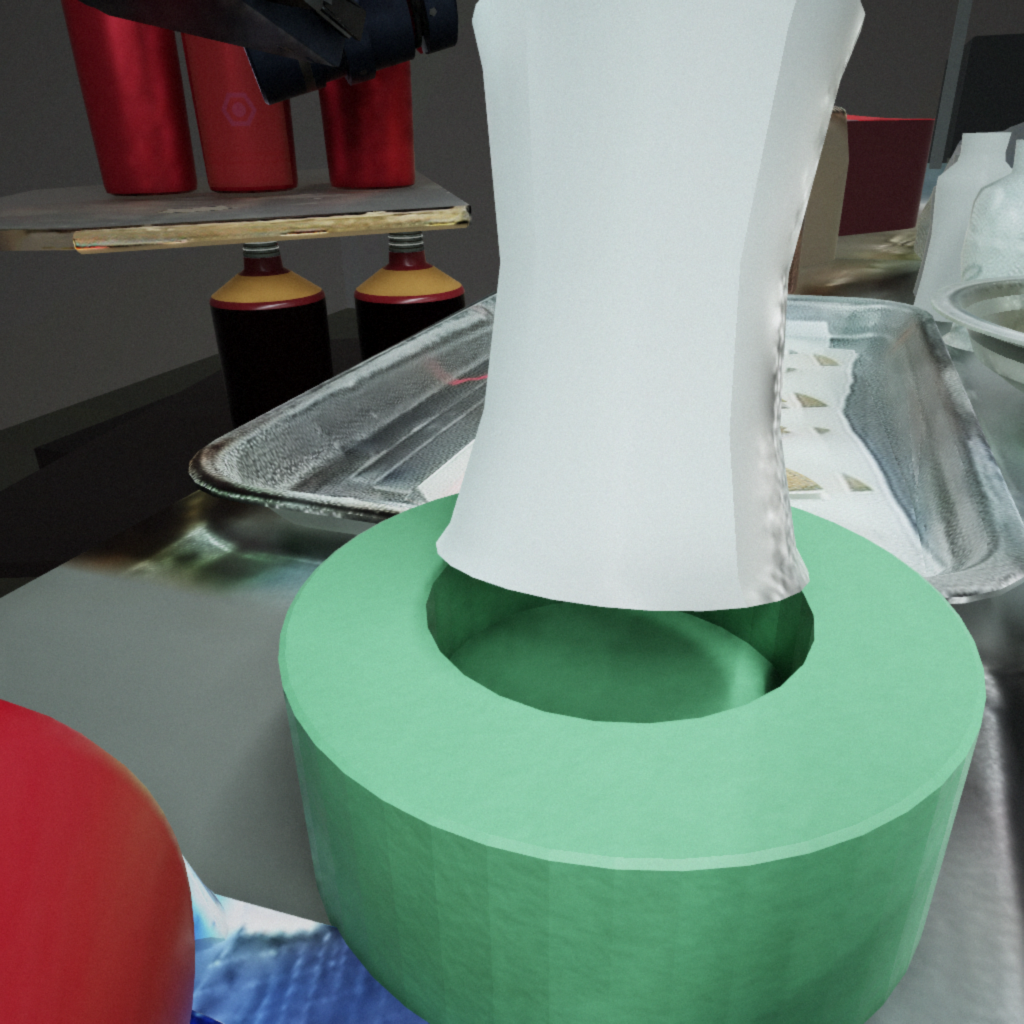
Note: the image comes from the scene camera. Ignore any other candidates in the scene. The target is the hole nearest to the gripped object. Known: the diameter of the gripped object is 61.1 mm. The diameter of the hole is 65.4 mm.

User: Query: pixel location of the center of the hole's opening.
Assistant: x=615, y=598
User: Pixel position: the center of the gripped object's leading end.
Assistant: x=617, y=551
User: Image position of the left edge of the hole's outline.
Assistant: x=430, y=588
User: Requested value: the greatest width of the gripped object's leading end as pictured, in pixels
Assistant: 375 px
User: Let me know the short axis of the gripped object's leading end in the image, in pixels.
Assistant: 94 px
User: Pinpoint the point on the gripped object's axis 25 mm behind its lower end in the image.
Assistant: x=630, y=402
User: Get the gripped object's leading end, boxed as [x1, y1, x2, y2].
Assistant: [436, 512, 809, 611]
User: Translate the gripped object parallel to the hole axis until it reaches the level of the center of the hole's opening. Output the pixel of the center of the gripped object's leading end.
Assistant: x=616, y=598
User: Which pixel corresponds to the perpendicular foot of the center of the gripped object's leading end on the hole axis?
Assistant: x=617, y=551
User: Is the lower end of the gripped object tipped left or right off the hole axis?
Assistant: Left
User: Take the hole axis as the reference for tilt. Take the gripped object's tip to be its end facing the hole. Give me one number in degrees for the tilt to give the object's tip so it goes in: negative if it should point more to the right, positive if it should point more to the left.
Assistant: -2°
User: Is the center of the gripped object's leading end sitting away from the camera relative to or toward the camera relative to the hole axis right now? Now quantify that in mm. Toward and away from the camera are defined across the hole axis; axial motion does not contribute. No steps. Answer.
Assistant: Away, 0.1 mm
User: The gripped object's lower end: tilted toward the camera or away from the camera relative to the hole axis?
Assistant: Toward
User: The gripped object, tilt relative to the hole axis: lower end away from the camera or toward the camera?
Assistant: Toward
